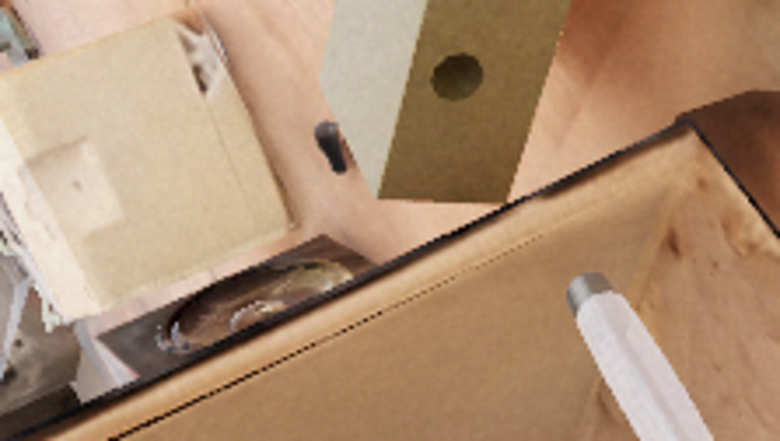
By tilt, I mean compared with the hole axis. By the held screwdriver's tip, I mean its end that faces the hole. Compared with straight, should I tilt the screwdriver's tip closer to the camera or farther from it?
Closer to the camera.
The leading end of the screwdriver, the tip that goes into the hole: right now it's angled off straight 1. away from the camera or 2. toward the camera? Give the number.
1
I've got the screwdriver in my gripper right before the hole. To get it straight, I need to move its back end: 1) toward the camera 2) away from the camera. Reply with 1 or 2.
2
